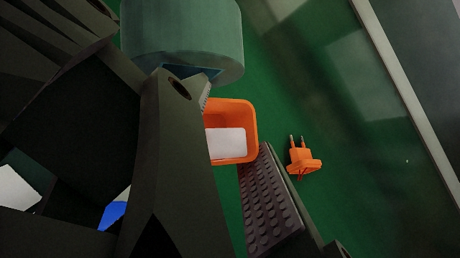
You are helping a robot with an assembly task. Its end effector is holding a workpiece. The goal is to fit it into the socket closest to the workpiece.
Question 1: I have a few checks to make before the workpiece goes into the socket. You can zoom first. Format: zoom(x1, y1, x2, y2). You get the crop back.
zoom(110, 0, 320, 210)
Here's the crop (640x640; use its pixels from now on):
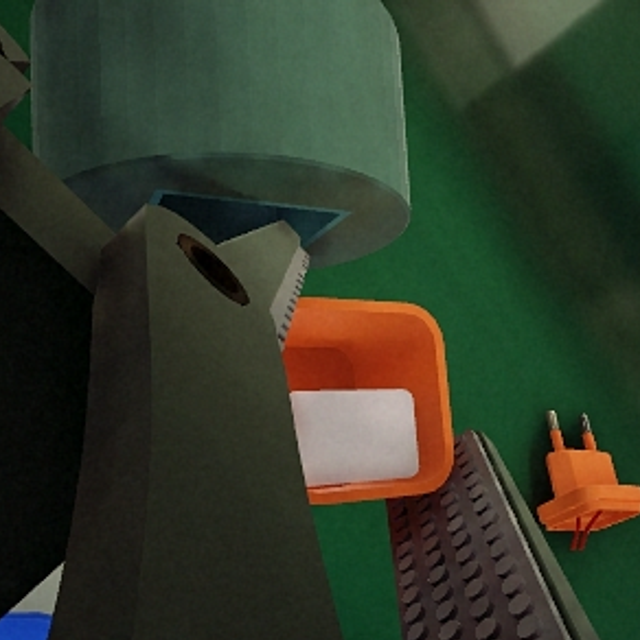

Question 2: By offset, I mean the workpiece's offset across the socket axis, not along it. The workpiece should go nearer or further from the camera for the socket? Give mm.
Further, 13.7 mm.

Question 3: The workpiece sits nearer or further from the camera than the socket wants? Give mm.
Nearer, 13.7 mm.

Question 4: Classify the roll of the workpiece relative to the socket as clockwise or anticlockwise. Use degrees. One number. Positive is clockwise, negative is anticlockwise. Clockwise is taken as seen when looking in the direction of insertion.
+3

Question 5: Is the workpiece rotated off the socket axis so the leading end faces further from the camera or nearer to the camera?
Further

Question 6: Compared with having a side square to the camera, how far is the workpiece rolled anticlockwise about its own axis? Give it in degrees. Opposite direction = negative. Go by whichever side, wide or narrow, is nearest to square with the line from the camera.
-27
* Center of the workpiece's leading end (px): (316, 322)
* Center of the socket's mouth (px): (232, 231)
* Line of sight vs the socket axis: 72°
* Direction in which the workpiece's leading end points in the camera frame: [-0.08, -0.99, 0.11]
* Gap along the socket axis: 21.9 mm
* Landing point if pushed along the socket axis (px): (310, 207)
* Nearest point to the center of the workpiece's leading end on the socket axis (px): (237, 337)
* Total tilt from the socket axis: 2°
